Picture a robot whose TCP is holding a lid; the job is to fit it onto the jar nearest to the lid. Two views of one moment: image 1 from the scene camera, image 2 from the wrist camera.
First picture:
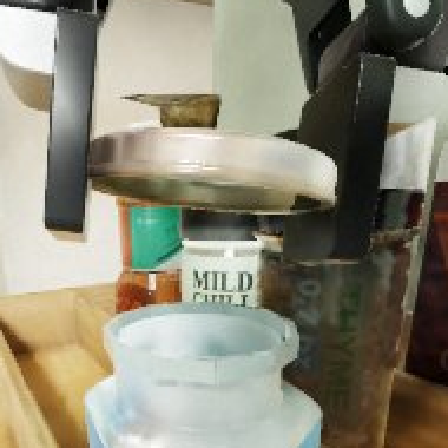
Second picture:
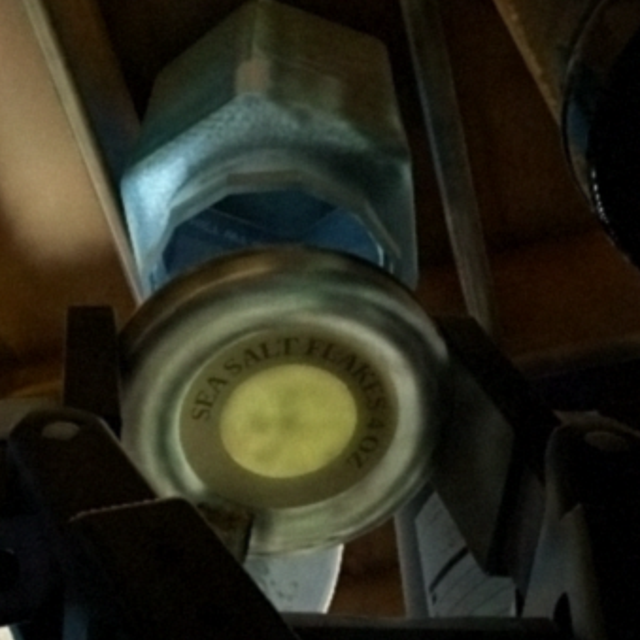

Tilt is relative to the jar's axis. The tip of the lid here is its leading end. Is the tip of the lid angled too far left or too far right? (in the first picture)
Too far left
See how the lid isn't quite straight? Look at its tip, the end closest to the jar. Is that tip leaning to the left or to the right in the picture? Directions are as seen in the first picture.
Left
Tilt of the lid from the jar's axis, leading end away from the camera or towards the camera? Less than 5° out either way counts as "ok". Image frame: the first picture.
Towards
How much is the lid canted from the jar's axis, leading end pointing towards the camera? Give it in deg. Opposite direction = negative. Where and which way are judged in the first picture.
+6
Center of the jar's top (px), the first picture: (197, 324)
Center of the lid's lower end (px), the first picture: (199, 198)
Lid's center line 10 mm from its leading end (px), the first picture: (206, 147)
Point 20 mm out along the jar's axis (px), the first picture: (197, 234)
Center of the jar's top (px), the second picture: (270, 298)
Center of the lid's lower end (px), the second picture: (272, 399)
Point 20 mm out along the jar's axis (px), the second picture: (269, 368)
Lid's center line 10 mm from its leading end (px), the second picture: (284, 440)
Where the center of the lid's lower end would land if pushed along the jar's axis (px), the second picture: (272, 299)
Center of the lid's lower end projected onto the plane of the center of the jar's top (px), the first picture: (199, 324)
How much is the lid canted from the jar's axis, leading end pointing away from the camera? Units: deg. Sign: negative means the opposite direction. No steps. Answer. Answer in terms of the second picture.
+3
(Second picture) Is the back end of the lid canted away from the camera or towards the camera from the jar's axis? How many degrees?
Towards, 3°
